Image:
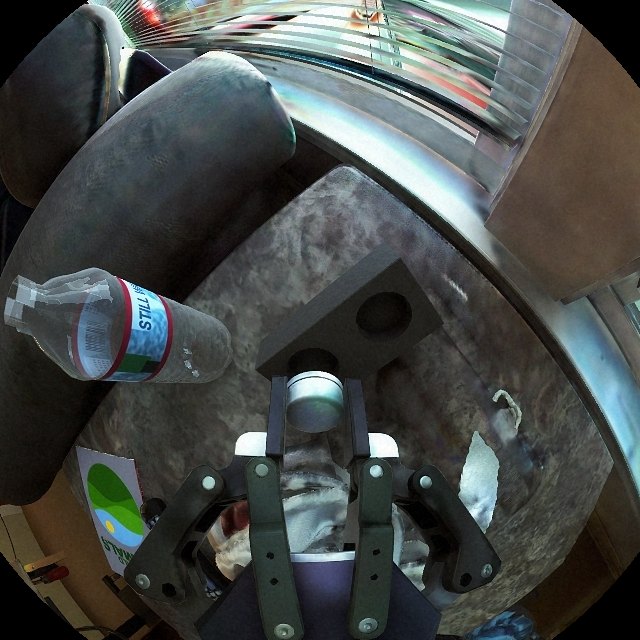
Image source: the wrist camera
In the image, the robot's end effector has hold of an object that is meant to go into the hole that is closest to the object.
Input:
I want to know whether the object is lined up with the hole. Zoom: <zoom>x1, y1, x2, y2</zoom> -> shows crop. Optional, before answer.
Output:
<zoom>280, 300, 400, 420</zoom>
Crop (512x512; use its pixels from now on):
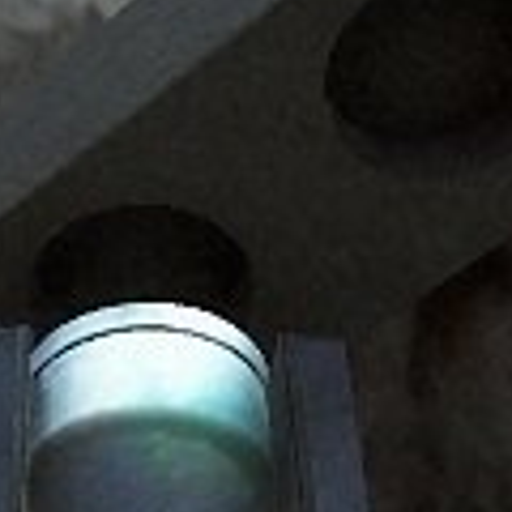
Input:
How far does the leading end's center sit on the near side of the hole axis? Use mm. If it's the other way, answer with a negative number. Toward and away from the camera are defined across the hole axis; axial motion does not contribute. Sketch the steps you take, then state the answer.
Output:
Leading end at (145,395), hole at (141,295)
Gap along the axis ≈ 21.3 mm
Pushed straight in, it lands at (139,277)
Its miss has a component of 18.3 px to the near side
Scale that way ≈ 5.87 px/mm
Offset = 18.3 / 5.87 = 3.1 mm
Final answer: 3.1
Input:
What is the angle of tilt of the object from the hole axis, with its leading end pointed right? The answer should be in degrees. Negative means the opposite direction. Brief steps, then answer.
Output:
Leading end at (145,395)
10 mm back along its center line: (149,461)
If it were straight, that would be at (148,460)
The difference has a component of 0.9 px right
At about 9.27 px/mm, that's 0.9 / 9.27 = 0.1 mm
Its back end leans asin(0.1 / 10) = 1° that way, so its leading end points left
Final answer: -1
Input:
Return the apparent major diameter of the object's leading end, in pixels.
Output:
251
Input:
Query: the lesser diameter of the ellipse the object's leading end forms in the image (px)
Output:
173
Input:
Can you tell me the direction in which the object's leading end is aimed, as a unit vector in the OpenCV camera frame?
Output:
[-0.06, -0.51, 0.86]
